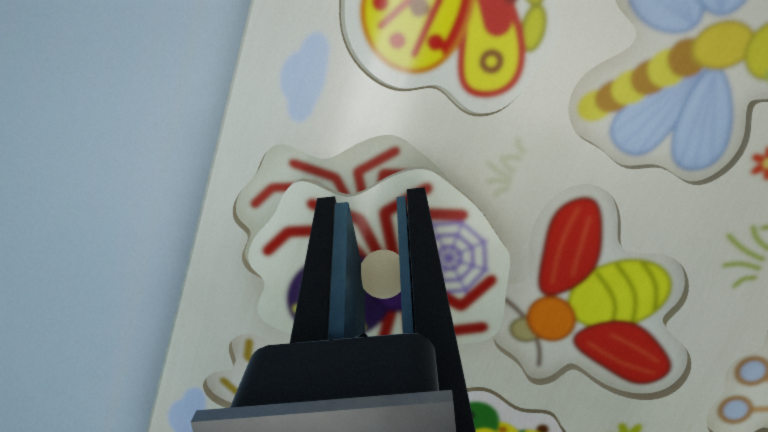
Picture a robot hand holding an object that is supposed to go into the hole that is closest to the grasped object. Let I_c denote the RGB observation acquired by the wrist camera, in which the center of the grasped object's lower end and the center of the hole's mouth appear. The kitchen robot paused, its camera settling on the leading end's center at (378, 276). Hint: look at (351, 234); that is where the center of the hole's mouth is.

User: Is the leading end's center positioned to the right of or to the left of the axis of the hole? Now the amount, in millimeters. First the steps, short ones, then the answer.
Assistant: Leading end at (378, 276), hole at (351, 234)
Gap along the axis ≈ 18.0 mm
Pushed straight in, it lands at (383, 249)
Its miss has a component of 34.9 px to the right
Scale that way ≈ 3.46 px/mm
Offset = 34.9 / 3.46 = 10.1 mm
Answer: Right, 10.1 mm

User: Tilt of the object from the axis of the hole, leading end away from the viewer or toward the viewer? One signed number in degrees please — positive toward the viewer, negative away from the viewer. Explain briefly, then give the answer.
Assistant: Leading end at (378, 276)
10 mm back along its center line: (376, 290)
If it were straight, that would be at (375, 294)
The difference has a component of 3.9 px toward the viewer
At about 3.56 px/mm, that's 3.9 / 3.56 = 1.1 mm
Its back end leans asin(1.1 / 10) = 6° that way, so its leading end points away from the viewer
Answer: -6

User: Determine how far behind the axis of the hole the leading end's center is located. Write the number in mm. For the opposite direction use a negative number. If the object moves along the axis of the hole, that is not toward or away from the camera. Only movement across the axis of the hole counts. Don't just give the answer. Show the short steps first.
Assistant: Leading end at (378, 276), hole at (351, 234)
Gap along the axis ≈ 18.0 mm
Pushed straight in, it lands at (383, 249)
Its miss has a component of 6.6 px away from the viewer
Scale that way ≈ 3.17 px/mm
Offset = 6.6 / 3.17 = 2.1 mm
Answer: 2.1

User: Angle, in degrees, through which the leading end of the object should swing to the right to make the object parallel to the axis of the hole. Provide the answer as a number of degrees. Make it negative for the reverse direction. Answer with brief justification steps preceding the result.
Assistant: Leading end at (378, 276)
10 mm back along its center line: (376, 290)
If it were straight, that would be at (375, 294)
The difference has a component of 0.1 px to the right
At about 3.99 px/mm, that's 0.1 / 3.99 = 0.0 mm
Its back end leans asin(0.0 / 10) = 0° that way
Answer: 0
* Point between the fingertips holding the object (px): (378, 241)
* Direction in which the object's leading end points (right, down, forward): [0.04, -0.26, 0.97]
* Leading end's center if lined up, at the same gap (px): (343, 260)
